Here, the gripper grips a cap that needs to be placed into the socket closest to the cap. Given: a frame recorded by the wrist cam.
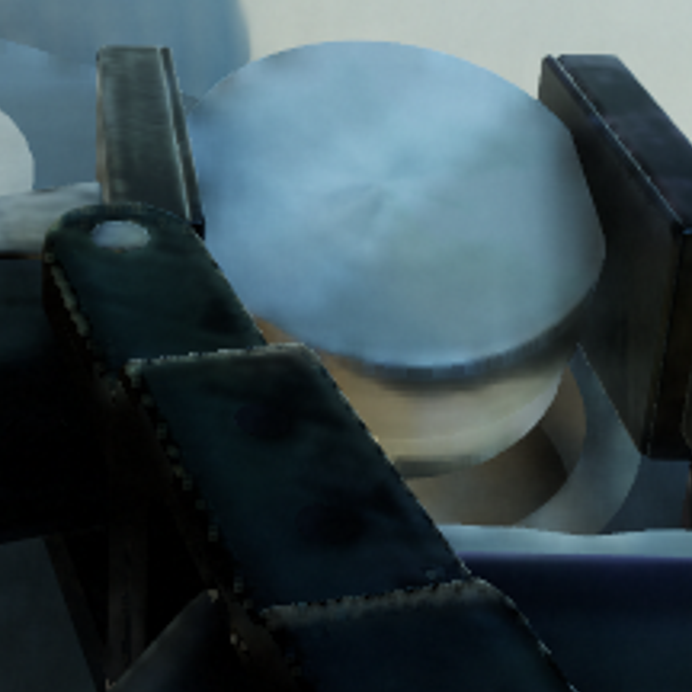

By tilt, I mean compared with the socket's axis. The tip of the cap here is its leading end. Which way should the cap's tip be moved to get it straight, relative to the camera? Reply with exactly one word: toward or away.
toward

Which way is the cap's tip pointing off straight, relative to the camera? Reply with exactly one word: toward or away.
away

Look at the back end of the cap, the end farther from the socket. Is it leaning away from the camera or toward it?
Toward it

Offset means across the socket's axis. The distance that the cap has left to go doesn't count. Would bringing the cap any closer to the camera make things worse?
No

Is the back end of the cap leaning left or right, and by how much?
Right, 3°

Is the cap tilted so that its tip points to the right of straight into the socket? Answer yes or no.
no

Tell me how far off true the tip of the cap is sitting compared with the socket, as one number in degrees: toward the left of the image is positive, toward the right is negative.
3°
